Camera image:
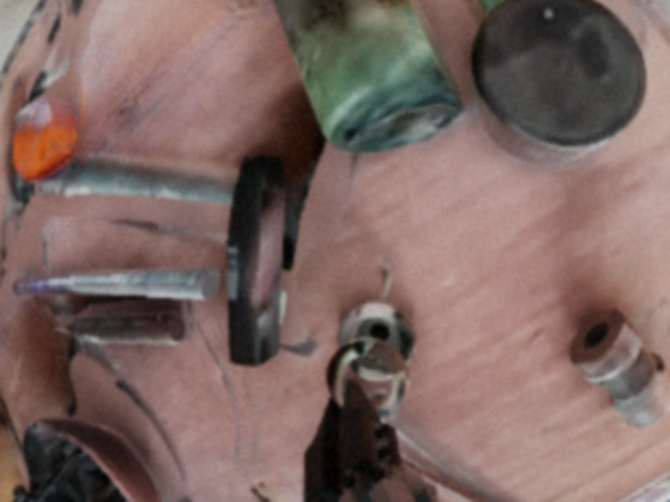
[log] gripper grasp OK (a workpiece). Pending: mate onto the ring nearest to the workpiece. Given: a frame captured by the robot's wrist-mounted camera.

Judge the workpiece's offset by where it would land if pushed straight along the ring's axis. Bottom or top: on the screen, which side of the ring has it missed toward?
bottom
